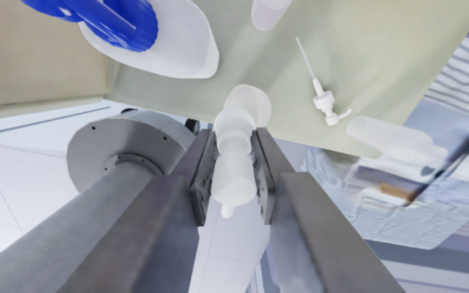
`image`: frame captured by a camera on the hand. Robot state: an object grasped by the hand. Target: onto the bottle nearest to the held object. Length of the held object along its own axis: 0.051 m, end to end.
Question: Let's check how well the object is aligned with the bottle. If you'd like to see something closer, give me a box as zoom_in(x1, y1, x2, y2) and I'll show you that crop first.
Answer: zoom_in(150, 80, 290, 220)
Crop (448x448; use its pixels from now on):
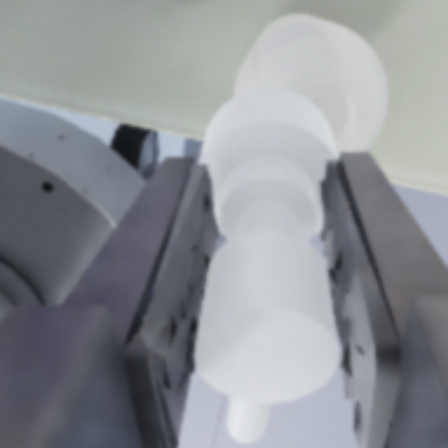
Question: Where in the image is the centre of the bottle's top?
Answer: [313, 112]
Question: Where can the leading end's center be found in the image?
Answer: [269, 148]
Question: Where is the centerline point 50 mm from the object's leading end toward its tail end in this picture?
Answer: [262, 366]
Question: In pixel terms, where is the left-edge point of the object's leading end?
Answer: [205, 148]
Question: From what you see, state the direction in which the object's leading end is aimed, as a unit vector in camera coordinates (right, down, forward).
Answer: [0.01, -0.59, 0.81]
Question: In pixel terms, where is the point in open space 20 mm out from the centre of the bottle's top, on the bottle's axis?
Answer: [319, 129]
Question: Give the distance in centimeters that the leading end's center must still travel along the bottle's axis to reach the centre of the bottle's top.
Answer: Hard to tell from nearly end-on: about 3.6 to 5 cm. A look from the side would settle it.
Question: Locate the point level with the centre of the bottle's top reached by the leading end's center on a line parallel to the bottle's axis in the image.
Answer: [271, 108]
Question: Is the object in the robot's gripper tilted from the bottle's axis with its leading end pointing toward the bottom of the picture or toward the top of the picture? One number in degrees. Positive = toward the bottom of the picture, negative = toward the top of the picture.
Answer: -12
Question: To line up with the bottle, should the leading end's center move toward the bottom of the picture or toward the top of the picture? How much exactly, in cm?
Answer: Down, 0.1 cm
